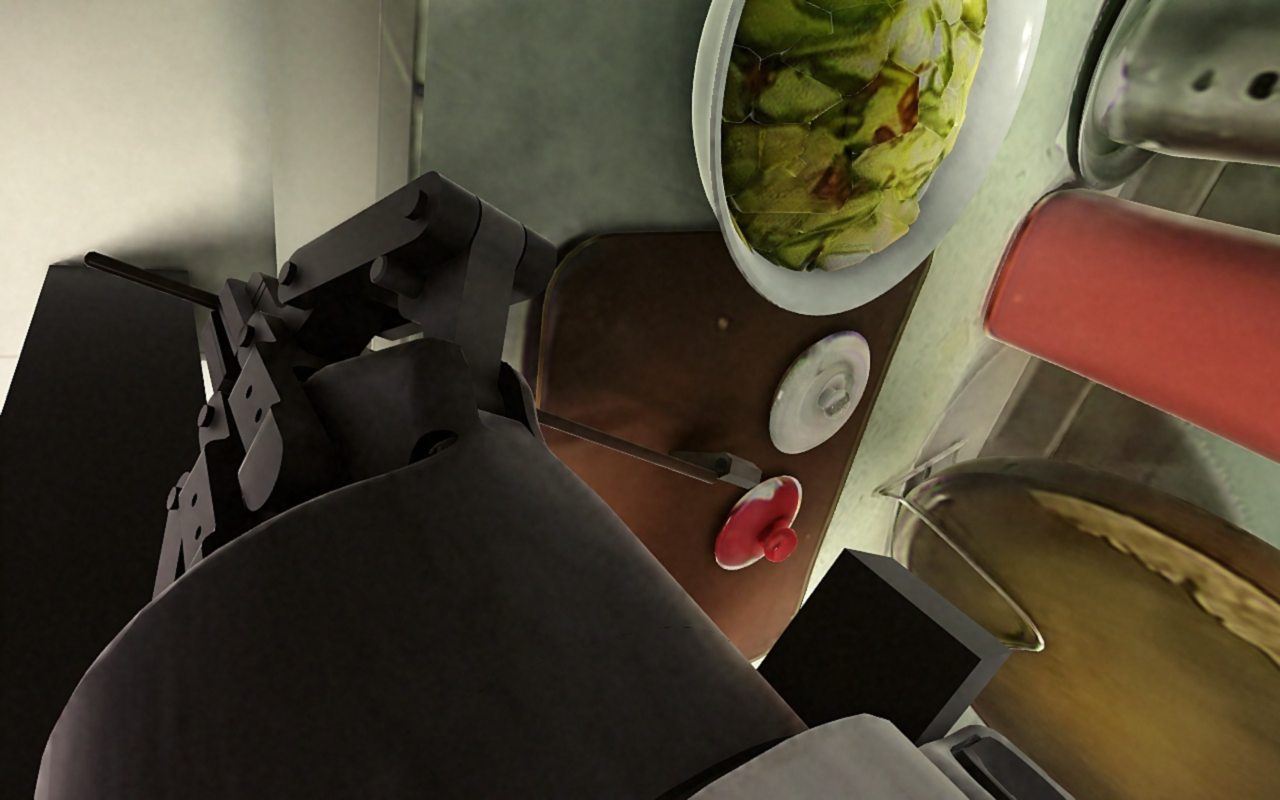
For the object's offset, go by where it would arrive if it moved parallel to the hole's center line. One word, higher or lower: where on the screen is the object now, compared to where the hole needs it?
lower
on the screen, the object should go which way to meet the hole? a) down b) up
b
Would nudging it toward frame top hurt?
No
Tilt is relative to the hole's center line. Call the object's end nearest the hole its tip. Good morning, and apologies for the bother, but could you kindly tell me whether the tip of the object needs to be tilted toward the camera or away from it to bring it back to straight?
Away
